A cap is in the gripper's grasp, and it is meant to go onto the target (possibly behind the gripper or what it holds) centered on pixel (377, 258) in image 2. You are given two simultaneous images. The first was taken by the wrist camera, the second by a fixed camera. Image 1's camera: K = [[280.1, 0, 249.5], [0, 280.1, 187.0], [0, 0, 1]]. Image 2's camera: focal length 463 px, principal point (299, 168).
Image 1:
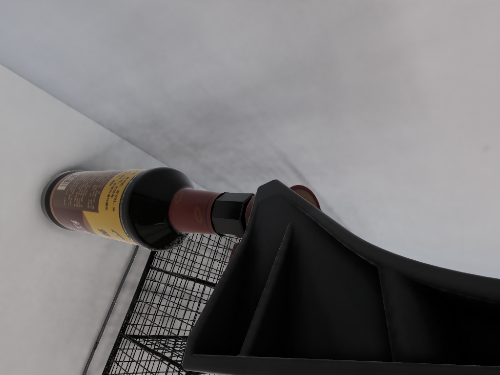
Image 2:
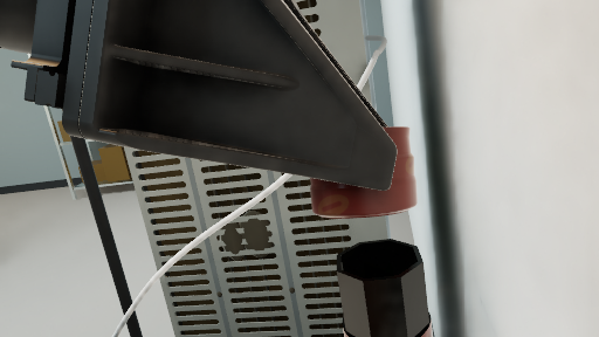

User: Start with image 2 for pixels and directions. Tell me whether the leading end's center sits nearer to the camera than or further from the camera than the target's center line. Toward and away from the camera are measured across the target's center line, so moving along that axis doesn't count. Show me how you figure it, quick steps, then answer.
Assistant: Image 2: leading end at (364, 212), target at (377, 258)
Image 1: leading end at (266, 219), target at (253, 216)
Let g be the gap along the axis, d the offset away from image 2's camera, and s the offset to the right in image 2
s ≈ -2.2 mm
In image 2 it looks 14.1 mm out along the axis: 0.89 g + 0.46 d = 14.1
In image 1 it looks 7.1 mm out along the axis: 0.82 g - 0.56 d + 0.13 s = 7.1
Solving: g = 12.9 mm, d = 5.7 mm
So: Further
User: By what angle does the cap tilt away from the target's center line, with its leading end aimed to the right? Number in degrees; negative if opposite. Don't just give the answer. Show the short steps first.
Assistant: Leading end at (364, 212)
10 mm back along its center line: (361, 179)
If it were straight, that would be at (360, 181)
The difference has a component of 1.5 px to the right
At about 3.32 px/mm, that's 1.5 / 3.32 = 0.5 mm
Its rear end leans asin(0.5 / 10) = 3° that way, so its leading end points to the left
So: -3
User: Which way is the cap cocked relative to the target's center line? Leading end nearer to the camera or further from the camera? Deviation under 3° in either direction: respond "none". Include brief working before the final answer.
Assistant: If it were straight, the cap would be seen about 68° from end-on
It's seen about 84° from end-on
Its rear end leans 84 - 68 = 16° further from the camera, so its leading end points nearer to the camera
So: Nearer
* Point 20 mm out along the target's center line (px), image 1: (283, 219)
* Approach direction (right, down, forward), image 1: [-0.81, -0.01, 0.59]
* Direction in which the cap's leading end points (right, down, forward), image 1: [-0.64, 0.12, 0.76]
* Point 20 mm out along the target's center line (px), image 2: (369, 196)
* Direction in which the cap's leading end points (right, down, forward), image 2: [0.09, 1.00, 0.00]
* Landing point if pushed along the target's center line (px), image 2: (369, 250)
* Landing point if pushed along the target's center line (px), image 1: (247, 217)
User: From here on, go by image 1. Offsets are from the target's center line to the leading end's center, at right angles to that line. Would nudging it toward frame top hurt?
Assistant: No
